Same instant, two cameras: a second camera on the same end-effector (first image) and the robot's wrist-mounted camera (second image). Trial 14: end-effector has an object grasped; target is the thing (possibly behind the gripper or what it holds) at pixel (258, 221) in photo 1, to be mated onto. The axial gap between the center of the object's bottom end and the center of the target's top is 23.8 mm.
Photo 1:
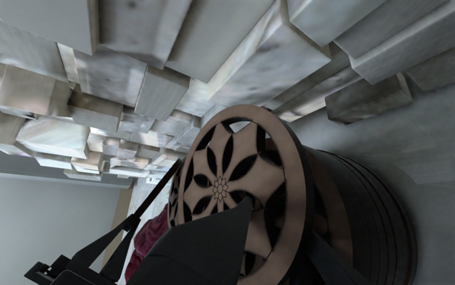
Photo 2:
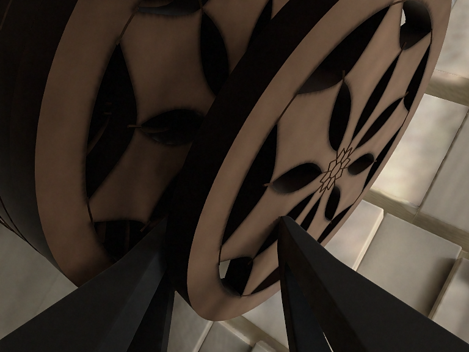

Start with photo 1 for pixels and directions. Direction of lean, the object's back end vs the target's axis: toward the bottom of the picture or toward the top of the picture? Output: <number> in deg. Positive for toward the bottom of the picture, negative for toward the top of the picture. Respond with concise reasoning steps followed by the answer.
Leading end at (229, 189)
10 mm back along its center line: (219, 188)
If it were straight, that would be at (218, 188)
The difference has a component of 0.5 px toward the bottom of the picture
At about 1.34 px/mm, that's 0.5 / 1.34 = 0.4 mm
Its back end leans asin(0.4 / 10) = 2° that way, so its leading end points toward the top of the picture
Answer: 2
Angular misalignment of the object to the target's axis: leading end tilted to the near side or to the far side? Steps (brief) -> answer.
If it were straight, the object would be seen about 58° from end-on
It's seen about 48° from end-on
Its back end leans 58 - 48 = 10° to the near side, so its leading end points to the far side
Answer: far side
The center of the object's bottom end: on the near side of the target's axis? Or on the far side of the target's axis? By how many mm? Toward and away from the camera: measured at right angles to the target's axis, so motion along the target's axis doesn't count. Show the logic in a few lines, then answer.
Photo 1: leading end at (229, 189), target at (258, 221)
Photo 2: leading end at (313, 156), target at (232, 127)
Let g be the gap along the axis, d the offset away from photo 1's camera, and s the offset downward in photo 1
s ≈ -22.0 mm
In photo 1 it looks 21.9 mm out along the axis: 0.75 g + 0.66 d + 0.06 s = 21.9
In photo 2 it looks -2.3 mm across the axis (down is positive): -0.97 d - 0.26 s = -2.3
Solving: g = 23.7 mm, d = 8.3 mm
Answer: 8.3 mm to the far side
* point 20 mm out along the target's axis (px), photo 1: (237, 220)
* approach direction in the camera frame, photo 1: [0.84, 0.23, 0.49]
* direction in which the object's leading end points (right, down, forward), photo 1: [0.75, 0.23, 0.62]
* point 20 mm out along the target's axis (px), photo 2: (281, 149)
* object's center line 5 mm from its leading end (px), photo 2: (324, 163)
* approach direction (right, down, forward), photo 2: [-0.80, -0.41, 0.44]
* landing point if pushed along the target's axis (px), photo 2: (260, 133)
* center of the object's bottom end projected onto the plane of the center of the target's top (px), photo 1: (252, 192)
